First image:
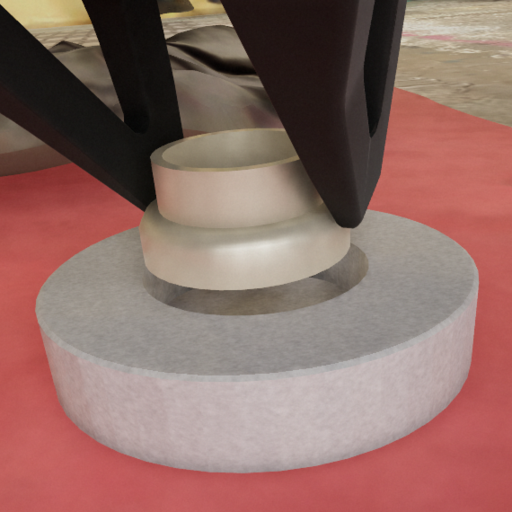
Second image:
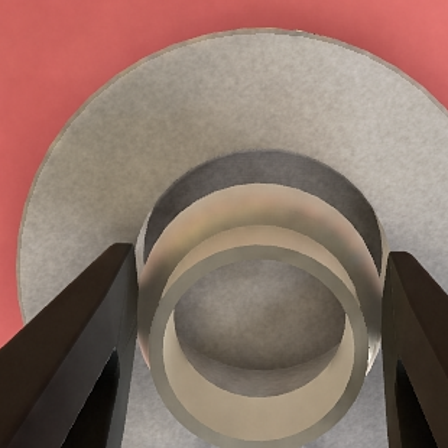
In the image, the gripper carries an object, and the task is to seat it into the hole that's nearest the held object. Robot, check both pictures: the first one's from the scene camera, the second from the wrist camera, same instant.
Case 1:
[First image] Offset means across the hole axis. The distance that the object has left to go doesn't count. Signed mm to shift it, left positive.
-1.2 mm
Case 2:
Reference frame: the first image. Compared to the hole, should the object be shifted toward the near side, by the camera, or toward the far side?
Toward the far side, 1.8 mm.
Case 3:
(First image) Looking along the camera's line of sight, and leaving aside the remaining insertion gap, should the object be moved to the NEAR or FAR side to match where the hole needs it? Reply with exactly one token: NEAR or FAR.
FAR
